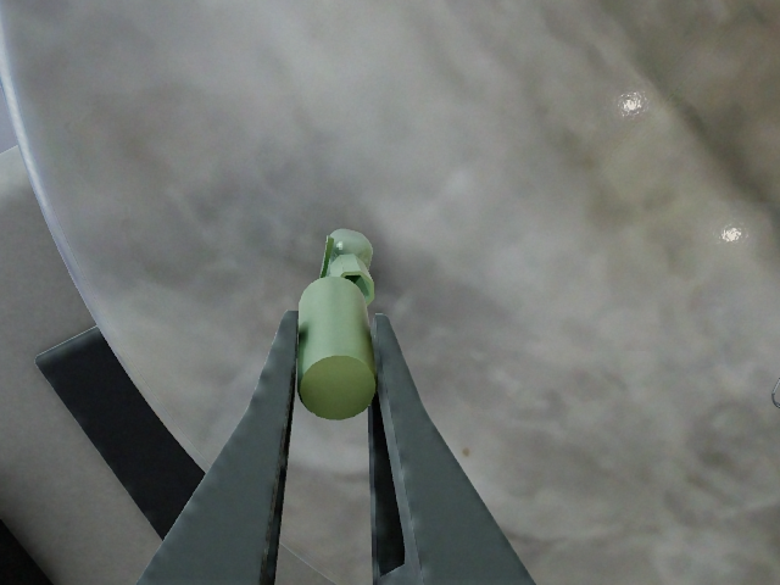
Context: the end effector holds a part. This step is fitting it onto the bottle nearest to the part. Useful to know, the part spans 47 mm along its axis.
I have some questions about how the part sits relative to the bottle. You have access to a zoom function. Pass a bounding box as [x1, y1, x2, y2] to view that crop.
[250, 250, 420, 420]
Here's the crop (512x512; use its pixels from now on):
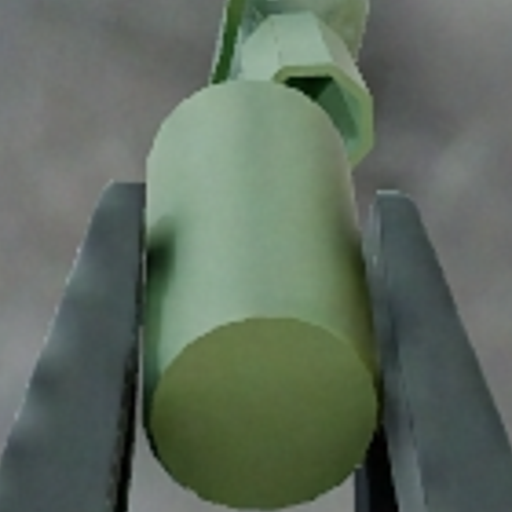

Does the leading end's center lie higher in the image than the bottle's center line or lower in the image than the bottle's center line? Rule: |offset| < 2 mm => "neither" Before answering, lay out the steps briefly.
Leading end at (248, 171), bottle at (311, 125)
Gap along the axis ≈ 27.2 mm
Pushed straight on, it lands at (243, 116)
Its miss has a component of 10.9 px toward the top of the picture
Scale that way ≈ 8.12 px/mm
Offset = 10.9 / 8.12 = 1.3 mm
So: neither

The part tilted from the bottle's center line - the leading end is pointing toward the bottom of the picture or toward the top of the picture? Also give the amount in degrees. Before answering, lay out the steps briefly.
Leading end at (248, 171)
30 mm back along its center line: (257, 309)
If it were straight, that would be at (256, 256)
The difference has a component of 54.1 px toward the bottom of the picture
At about 11.21 px/mm, that's 54.1 / 11.21 = 4.8 mm
Its tail end leans asin(4.8 / 30) = 9° that way, so its leading end points toward the top of the picture
So: Up, 9 degrees
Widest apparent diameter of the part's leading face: 199 px
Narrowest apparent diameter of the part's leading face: 181 px
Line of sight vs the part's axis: 23 degrees
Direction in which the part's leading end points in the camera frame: [-0.13, -0.37, 0.92]
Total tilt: 9 degrees
